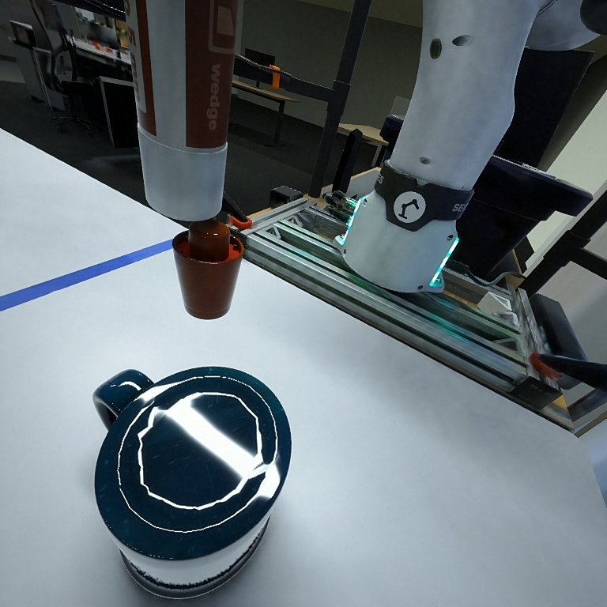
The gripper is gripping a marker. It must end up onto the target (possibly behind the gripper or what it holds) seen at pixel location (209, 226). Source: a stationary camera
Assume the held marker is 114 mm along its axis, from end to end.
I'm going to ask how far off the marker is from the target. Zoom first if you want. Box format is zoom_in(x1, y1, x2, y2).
zoom_in(70, 0, 360, 290)
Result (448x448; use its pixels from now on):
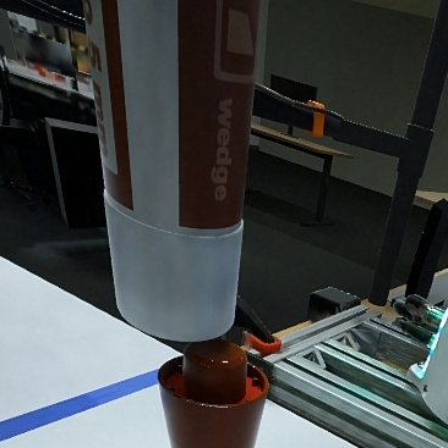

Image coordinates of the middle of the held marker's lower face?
(178, 310)

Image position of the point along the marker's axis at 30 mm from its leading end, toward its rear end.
(176, 83)

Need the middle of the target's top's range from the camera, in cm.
8.0 cm

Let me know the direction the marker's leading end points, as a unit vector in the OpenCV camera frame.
[-0.30, 0.63, 0.71]

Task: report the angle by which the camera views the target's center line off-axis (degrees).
64.1°

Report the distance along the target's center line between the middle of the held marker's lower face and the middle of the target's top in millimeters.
4.0 mm

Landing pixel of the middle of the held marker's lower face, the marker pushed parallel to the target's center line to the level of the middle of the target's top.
(179, 332)

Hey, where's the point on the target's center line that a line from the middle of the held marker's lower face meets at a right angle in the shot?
(216, 326)

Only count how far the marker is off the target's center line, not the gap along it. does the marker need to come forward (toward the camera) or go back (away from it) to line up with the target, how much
forward, 5.1 mm

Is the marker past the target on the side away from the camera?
Yes

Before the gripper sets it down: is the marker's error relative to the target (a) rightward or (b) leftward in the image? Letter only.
b

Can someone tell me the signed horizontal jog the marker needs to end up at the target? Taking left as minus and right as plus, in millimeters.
+6.0 mm

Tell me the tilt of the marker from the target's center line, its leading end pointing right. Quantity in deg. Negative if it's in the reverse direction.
-1.5

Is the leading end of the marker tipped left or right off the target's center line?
Left

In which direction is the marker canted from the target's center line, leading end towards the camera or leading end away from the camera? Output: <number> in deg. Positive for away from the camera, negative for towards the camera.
+9.7

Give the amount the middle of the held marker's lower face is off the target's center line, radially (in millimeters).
7.8 mm
